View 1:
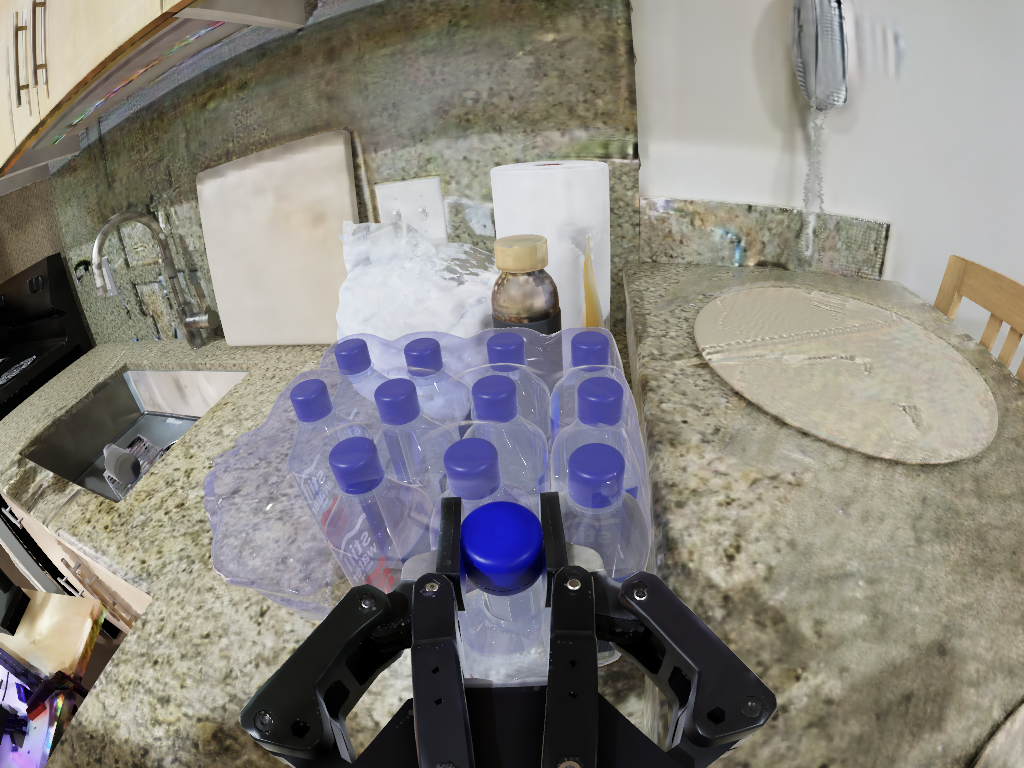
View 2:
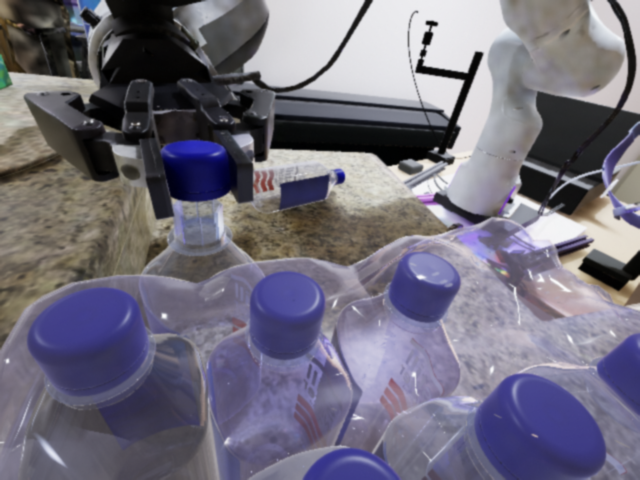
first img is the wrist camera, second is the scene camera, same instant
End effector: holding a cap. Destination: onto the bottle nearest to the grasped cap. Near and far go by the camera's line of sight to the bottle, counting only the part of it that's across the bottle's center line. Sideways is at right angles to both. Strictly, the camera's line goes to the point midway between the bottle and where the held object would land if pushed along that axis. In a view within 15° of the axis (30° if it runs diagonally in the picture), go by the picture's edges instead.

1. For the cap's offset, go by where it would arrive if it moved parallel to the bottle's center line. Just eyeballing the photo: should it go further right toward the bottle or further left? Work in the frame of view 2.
It should go further left.

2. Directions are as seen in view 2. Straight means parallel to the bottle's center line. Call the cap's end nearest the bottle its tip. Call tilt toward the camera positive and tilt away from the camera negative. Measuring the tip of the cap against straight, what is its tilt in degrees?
+5°

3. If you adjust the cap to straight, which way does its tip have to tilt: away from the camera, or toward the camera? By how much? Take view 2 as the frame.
Away from the camera, 5 degrees

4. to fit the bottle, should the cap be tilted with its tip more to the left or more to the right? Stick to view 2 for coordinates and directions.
left
